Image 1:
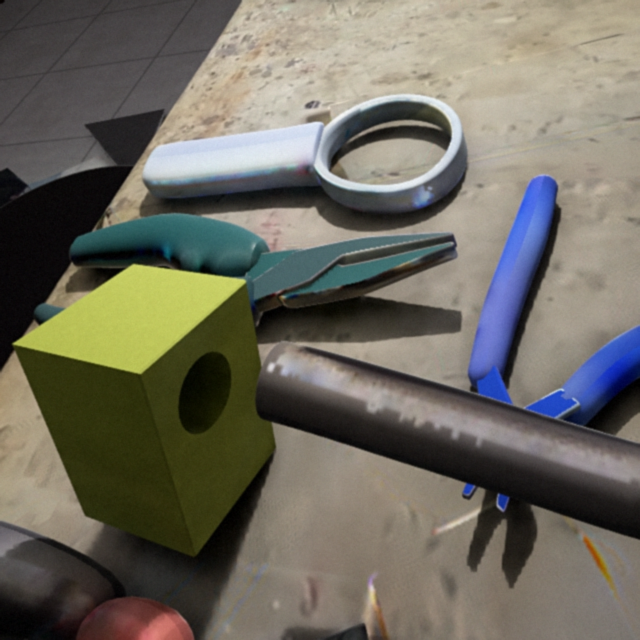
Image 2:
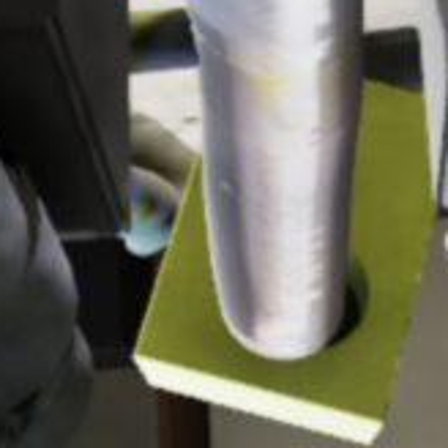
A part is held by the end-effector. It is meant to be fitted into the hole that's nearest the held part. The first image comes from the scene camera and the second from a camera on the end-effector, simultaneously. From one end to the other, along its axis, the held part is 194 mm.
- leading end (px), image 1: [272, 379]
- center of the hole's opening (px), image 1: [206, 393]
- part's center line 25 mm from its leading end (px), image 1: [381, 411]
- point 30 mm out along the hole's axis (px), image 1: [322, 420]
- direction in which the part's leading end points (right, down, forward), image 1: [-0.93, -0.23, 0.29]
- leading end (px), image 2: [283, 302]
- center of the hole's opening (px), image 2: [306, 287]
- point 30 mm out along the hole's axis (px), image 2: [311, 248]
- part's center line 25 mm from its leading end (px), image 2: [280, 240]
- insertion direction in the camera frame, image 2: [-0.07, 0.33, 0.94]
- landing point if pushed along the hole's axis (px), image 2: [282, 322]
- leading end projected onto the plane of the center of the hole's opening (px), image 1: [206, 365]
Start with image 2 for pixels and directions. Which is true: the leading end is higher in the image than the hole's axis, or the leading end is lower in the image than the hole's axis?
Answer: lower
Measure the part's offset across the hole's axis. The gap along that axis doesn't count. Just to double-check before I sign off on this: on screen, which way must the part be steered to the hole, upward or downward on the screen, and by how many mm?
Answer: Upward, 5.6 mm
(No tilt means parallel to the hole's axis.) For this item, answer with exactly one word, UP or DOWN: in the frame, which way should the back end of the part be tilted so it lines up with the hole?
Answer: DOWN
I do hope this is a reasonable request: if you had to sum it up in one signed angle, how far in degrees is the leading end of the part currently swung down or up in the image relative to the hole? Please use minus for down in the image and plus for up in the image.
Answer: -9°
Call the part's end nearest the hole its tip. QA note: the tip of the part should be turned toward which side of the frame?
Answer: Left
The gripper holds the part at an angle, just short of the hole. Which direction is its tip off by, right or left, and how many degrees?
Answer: Right, 2 degrees
